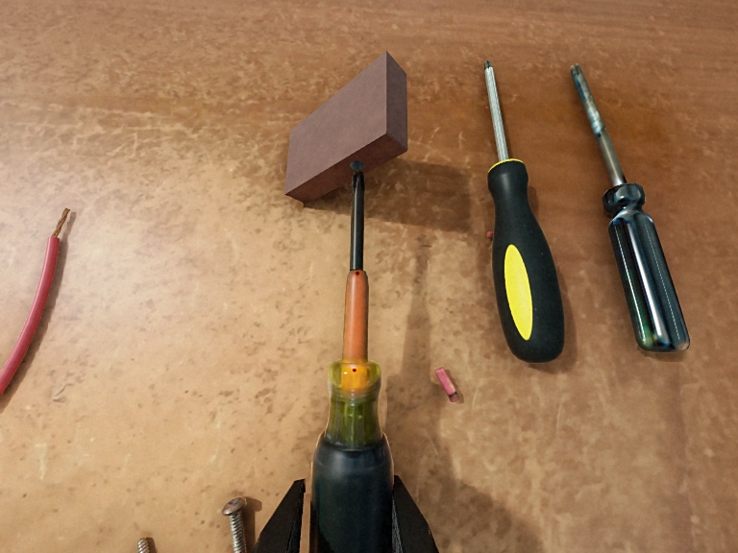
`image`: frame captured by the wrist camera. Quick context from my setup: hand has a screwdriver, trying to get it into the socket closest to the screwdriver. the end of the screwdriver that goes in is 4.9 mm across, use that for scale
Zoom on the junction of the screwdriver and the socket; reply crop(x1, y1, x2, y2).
crop(280, 120, 410, 250)
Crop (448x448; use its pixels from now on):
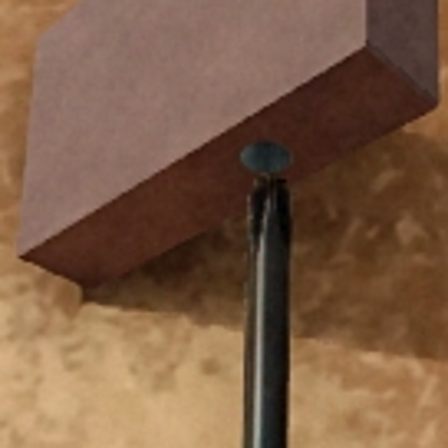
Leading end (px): (271, 178)
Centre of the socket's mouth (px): (266, 157)
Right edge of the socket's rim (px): (290, 159)
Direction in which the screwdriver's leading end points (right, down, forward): [0.02, -0.99, 0.15]
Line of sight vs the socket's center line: 55.4°
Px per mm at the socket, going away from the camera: 5.5
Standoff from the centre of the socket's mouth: 4 mm
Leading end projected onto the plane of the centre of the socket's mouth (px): (272, 145)

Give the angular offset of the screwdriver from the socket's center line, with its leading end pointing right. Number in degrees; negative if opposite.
-0.1

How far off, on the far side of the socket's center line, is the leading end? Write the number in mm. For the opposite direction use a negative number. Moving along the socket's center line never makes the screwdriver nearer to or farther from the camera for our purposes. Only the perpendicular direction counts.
-2

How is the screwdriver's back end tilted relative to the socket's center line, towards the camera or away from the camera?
Away

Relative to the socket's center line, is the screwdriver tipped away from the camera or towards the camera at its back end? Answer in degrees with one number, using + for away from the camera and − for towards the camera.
+5.7
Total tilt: 5.7°
